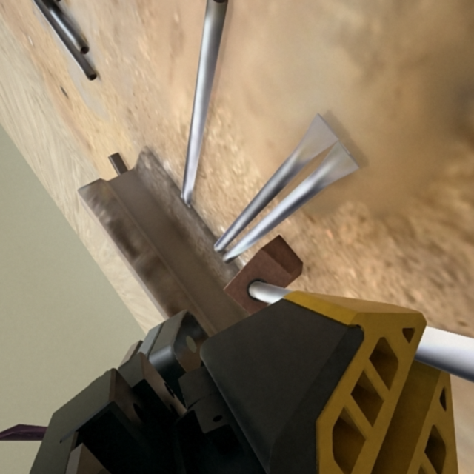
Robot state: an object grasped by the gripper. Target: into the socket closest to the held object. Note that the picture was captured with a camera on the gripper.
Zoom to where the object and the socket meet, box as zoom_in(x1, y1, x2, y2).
zoom_in(220, 230, 320, 330)
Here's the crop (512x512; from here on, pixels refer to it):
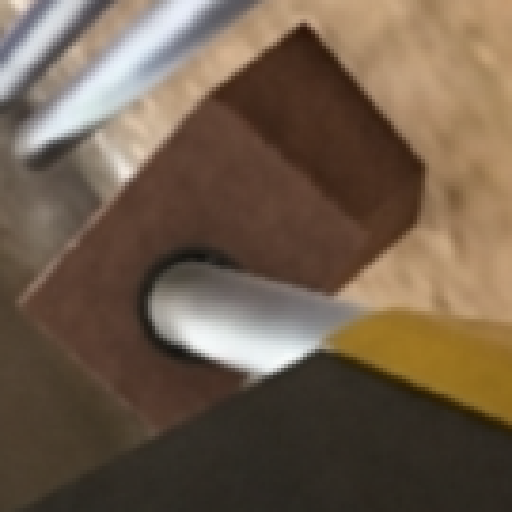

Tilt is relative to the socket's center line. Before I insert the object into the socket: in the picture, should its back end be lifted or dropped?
Lifted

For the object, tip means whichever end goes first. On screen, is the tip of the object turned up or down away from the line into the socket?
up

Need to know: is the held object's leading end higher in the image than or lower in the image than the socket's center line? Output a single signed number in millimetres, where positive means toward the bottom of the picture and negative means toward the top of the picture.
-0.4

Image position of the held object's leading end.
[188, 303]

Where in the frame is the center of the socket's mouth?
[196, 304]

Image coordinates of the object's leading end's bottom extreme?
[187, 347]

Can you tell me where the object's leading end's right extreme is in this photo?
[227, 301]

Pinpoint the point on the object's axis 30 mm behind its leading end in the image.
[299, 339]

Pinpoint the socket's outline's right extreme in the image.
[245, 304]

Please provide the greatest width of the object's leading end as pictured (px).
88 px

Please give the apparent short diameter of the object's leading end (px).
77 px

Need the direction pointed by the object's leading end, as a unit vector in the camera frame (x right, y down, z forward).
[-0.36, 0.01, 0.93]

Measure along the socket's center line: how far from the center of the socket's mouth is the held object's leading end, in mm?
Hard to tell when looking along the axis: roughly 0 to 22 mm. A look from the side would help.

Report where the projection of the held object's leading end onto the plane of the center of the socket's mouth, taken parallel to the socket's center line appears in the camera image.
[181, 301]
